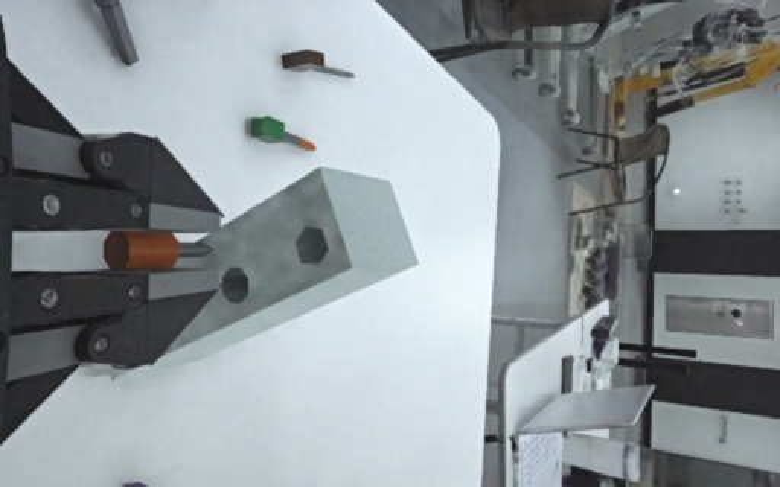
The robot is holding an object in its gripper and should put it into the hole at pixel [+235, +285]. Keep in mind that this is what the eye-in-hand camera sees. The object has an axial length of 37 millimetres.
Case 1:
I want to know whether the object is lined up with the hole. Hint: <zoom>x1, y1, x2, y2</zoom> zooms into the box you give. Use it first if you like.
<zoom>80, 160, 320, 400</zoom>
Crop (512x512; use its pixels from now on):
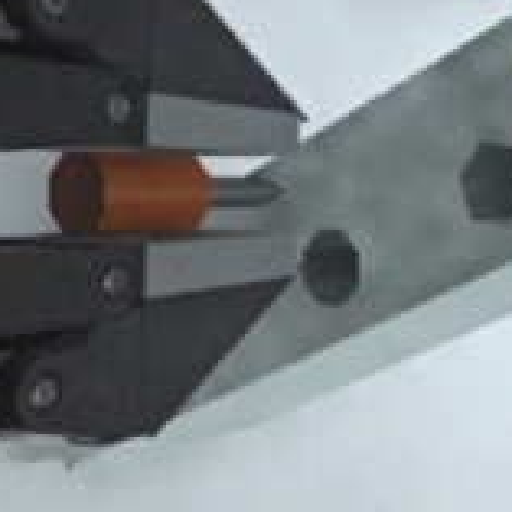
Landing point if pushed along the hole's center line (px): (316, 191)
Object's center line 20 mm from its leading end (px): (178, 192)
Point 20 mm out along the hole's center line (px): (232, 275)
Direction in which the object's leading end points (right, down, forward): [0.46, 0.01, 0.89]

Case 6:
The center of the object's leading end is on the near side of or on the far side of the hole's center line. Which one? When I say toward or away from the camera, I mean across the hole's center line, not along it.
Far side
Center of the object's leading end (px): (279, 191)
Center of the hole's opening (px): (330, 267)
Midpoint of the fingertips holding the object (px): (206, 193)
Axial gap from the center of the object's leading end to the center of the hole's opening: 8 mm

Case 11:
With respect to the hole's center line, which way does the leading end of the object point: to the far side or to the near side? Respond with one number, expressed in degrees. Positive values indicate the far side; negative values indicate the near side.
3

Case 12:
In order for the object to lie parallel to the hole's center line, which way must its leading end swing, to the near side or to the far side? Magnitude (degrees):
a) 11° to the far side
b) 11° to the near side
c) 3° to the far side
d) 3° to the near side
d
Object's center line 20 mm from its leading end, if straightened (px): (173, 192)
